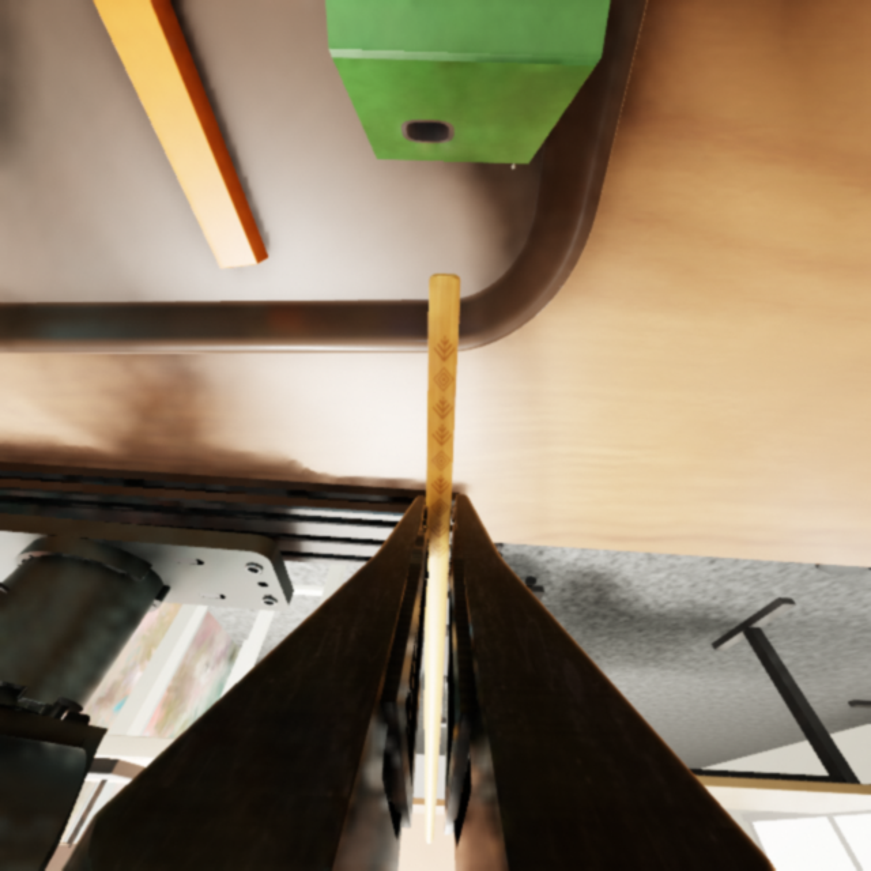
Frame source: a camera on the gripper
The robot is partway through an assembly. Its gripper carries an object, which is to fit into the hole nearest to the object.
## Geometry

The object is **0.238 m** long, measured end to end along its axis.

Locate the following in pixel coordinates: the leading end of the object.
(444, 274)
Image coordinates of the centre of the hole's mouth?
(427, 132)
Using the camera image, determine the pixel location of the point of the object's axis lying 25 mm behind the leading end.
(441, 387)
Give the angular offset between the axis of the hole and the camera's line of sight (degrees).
70.7°
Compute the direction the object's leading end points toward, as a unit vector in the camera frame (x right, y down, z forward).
[0.02, -0.93, -0.36]
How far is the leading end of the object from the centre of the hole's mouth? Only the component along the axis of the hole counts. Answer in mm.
23.1 mm
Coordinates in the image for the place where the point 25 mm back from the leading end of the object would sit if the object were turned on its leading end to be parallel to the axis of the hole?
(441, 386)
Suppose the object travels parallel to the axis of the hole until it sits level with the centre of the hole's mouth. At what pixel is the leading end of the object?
(449, 142)
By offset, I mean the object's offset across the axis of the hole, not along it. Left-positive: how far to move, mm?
4.0 mm
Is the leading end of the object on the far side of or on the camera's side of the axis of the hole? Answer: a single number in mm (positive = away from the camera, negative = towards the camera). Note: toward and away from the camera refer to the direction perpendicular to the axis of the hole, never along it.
4.1
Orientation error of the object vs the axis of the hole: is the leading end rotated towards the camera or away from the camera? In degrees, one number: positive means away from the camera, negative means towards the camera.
1.3
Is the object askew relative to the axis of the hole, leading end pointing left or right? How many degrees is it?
Left, 0.3°
